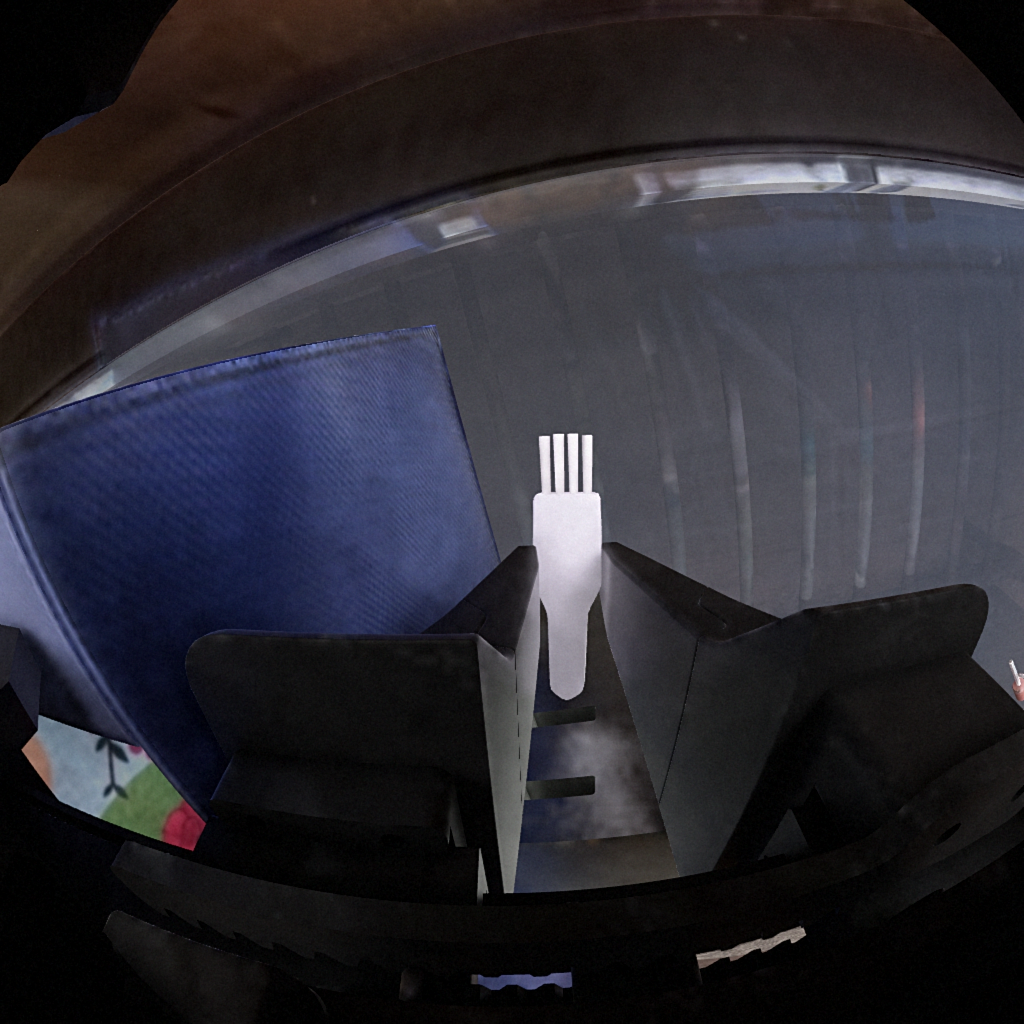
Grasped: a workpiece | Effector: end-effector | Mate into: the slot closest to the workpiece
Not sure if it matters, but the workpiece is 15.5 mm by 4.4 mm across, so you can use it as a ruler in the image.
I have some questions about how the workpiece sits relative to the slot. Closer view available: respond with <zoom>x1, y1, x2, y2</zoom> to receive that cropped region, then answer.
<zoom>380, 460, 680, 760</zoom>
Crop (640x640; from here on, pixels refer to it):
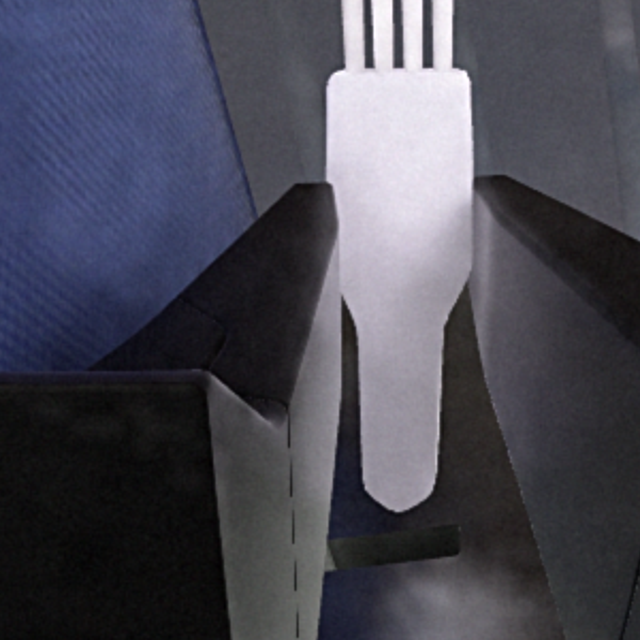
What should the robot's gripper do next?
Swing the workpiece's back end 14 degrees to the left and 11 degrees toward the viewer, pivoting on its leading end. Twist it 2 degrees anticlockwise, as seen from its back end. Move the workpiece 2 mm to the left. Then guide it straight in.
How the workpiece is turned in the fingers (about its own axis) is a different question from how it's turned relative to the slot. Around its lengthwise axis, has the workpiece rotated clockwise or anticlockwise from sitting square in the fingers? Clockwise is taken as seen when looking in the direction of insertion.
clockwise
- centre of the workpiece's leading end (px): [399, 504]
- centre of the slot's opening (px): [390, 548]
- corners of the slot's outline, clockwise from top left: [325, 539], [459, 523], [460, 555], [320, 571]
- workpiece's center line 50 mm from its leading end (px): [398, 65]
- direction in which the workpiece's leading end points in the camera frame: [0.03, 0.99, 0.14]
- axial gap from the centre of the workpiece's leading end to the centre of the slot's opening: 7 mm
